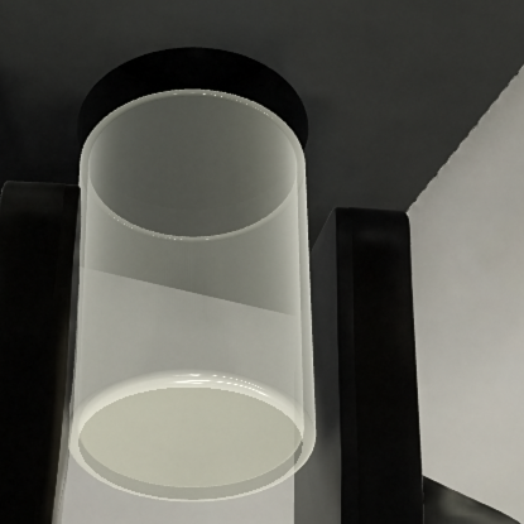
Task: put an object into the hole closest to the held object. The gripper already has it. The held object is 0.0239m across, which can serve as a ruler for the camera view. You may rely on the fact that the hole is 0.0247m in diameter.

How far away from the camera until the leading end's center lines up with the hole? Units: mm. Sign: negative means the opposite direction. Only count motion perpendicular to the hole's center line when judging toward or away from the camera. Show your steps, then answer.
Leading end at (192, 169), hole at (192, 134)
Gap along the axis ≈ 2.9 mm
Pushed straight in, it lands at (192, 149)
Its miss has a component of 15.0 px farther from the camera
Scale that way ≈ 6.45 px/mm
Offset = 15.0 / 6.45 = 2.3 mm
Answer: -2.3
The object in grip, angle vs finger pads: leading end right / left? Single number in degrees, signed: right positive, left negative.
0
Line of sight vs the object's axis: 47 degrees
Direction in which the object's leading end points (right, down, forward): [0.01, -0.73, 0.68]
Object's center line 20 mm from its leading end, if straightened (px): (192, 324)
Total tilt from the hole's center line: 0 degrees
